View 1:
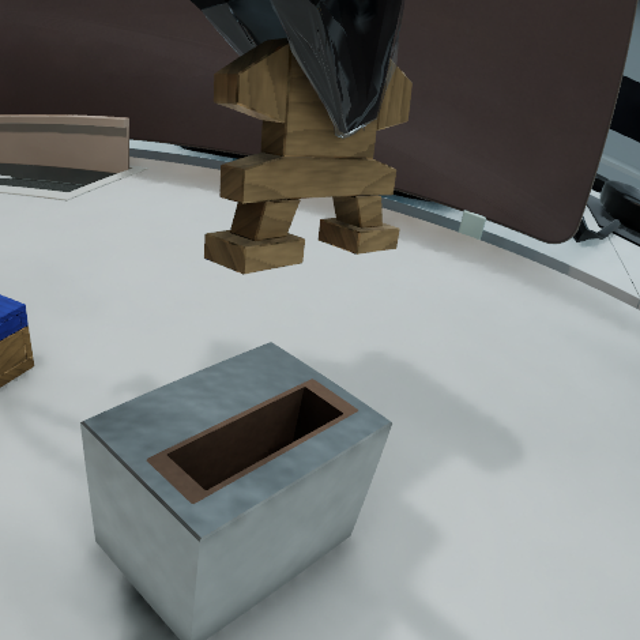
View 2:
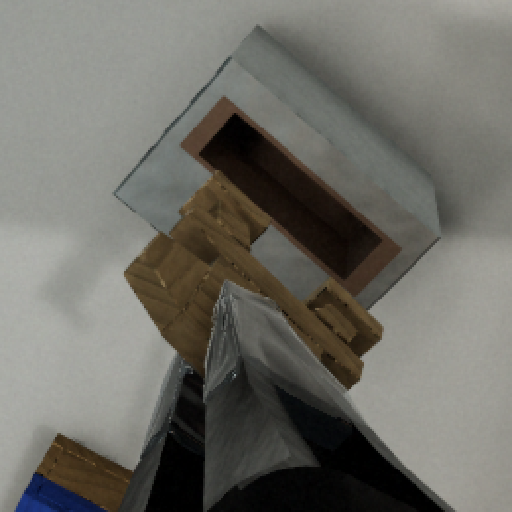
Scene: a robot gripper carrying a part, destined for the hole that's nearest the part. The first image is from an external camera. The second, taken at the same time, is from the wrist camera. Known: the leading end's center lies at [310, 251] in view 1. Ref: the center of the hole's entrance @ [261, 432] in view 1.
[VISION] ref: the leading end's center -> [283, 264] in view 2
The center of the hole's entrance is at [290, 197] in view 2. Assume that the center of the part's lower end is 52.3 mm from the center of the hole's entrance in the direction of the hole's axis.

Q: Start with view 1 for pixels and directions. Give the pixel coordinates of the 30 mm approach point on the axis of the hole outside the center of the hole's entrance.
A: [277, 332]
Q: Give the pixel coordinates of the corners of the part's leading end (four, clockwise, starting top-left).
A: [202, 259], [359, 235], [397, 249], [243, 275]
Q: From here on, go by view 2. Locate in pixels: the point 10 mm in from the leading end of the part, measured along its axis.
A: [273, 286]
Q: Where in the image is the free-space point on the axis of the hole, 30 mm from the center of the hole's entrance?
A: [277, 241]
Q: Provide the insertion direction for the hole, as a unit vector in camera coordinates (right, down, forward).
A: [0.14, -0.19, 0.97]
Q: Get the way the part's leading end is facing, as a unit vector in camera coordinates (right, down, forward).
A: [0.24, -0.23, 0.94]
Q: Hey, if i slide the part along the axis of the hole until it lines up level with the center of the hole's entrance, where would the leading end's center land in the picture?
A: [304, 181]
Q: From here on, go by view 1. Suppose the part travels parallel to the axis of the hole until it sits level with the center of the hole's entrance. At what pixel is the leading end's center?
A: [276, 444]
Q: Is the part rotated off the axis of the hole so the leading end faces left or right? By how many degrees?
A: right, 2°
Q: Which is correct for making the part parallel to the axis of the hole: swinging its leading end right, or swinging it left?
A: left
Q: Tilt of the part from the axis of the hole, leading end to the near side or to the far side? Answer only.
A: near side
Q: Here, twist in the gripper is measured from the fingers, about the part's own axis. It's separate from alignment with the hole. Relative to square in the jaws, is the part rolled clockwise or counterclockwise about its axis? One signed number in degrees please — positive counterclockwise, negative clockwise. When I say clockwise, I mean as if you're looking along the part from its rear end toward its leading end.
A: -1
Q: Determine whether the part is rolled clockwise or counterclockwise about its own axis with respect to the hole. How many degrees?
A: clockwise, 2°
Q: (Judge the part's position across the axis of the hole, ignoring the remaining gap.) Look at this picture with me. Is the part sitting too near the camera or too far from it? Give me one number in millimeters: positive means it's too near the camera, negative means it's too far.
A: +3.7 mm
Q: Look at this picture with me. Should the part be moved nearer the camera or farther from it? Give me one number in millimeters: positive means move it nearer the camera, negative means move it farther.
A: -3.7 mm
